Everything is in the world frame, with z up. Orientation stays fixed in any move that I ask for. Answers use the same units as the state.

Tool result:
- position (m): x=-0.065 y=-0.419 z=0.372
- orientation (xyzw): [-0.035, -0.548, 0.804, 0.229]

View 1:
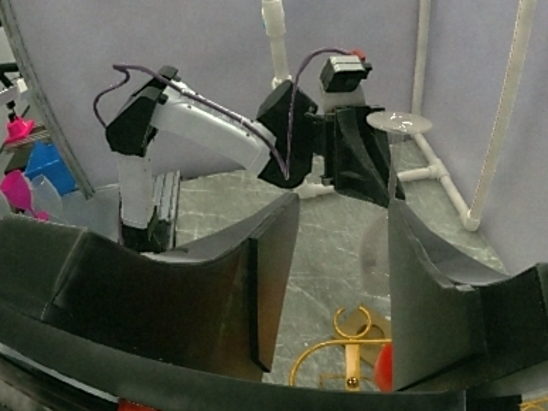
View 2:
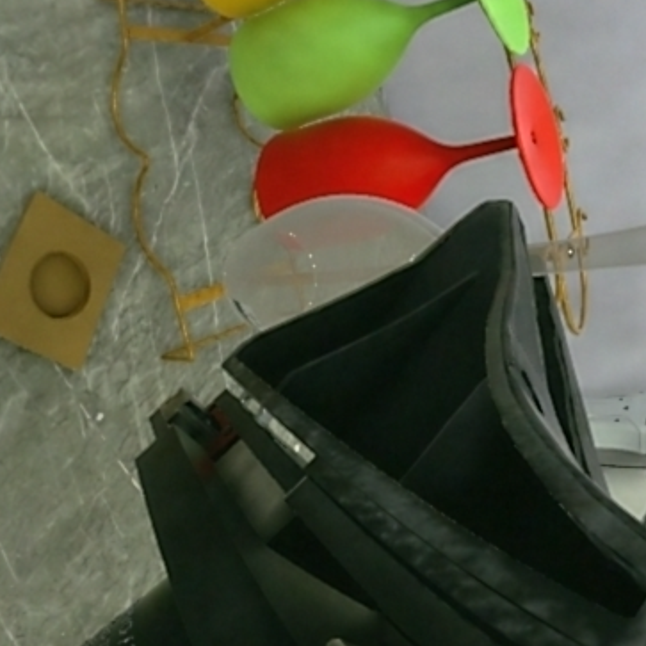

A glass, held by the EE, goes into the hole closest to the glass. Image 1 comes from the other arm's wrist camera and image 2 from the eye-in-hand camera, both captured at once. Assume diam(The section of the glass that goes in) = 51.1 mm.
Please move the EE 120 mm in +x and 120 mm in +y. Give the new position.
x=0.055 y=-0.299 z=0.372
